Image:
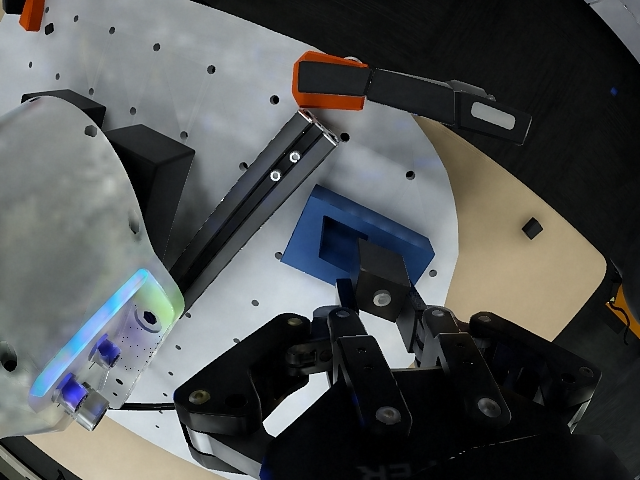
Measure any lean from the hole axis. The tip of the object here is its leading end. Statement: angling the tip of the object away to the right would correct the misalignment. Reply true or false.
true
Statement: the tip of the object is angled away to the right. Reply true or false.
false
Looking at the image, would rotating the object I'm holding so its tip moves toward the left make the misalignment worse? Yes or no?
Yes
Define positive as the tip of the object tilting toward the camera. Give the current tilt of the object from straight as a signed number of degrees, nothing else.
10
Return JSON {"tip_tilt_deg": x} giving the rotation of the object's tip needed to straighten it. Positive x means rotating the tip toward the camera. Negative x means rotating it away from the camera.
{"tip_tilt_deg": -10}
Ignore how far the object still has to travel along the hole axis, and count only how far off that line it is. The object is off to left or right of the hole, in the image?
Right
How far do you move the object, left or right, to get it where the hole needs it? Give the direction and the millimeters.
16.5 mm left
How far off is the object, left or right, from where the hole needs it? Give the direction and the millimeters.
16.5 mm right
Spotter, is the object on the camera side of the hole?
No
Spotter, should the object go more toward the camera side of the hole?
Yes
